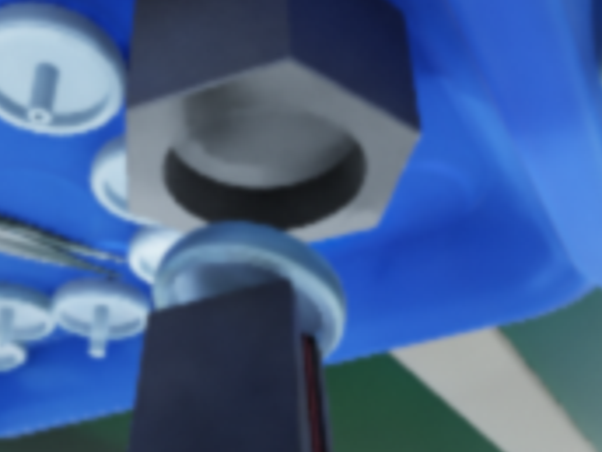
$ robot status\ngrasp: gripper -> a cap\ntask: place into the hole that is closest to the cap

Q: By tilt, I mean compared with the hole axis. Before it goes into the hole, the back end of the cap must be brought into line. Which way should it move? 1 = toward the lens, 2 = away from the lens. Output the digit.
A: 2
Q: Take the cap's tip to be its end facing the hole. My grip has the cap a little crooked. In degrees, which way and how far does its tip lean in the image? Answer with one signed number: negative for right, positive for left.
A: -13°
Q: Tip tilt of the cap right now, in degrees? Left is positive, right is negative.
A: -13°
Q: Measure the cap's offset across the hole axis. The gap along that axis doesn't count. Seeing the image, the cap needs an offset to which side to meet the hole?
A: The right
